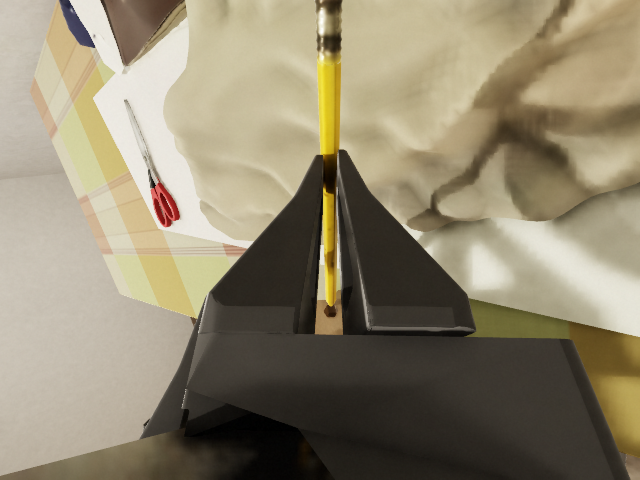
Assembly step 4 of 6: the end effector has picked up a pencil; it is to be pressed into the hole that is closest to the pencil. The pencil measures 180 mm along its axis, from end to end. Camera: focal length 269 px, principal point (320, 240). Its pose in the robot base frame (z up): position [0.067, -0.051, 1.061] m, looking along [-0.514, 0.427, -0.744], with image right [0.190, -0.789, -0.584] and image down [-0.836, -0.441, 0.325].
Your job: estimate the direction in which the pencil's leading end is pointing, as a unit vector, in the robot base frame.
[-0.93, 0.00, -0.36]
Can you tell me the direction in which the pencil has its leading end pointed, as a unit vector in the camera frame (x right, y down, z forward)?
[0.04, 0.66, 0.75]
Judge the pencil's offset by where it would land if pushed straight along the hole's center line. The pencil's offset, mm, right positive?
1.2 mm
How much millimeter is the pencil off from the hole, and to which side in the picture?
1.2 mm to the right
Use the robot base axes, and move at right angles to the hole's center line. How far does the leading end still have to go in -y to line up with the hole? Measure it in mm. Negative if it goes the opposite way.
2.6
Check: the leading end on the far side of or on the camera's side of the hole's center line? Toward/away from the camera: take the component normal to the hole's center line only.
far side
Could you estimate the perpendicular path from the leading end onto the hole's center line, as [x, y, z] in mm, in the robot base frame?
[-1.4, -2.6, 3.6]
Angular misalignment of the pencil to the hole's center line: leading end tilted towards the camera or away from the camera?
away
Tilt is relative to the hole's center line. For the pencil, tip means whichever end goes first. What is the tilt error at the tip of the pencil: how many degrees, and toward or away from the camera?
1.5° away from the camera
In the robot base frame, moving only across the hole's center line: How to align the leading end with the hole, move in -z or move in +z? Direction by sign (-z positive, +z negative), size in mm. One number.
-3.6
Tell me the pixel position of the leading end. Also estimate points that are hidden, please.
(331, 304)
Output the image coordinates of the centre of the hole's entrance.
(330, 310)
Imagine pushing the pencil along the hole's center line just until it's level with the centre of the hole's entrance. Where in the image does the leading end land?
(331, 305)
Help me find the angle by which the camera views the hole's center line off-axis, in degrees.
27.6
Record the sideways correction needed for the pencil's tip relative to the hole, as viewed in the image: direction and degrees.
Right, 5.8°
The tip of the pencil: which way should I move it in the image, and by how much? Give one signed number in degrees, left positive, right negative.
-5.8°
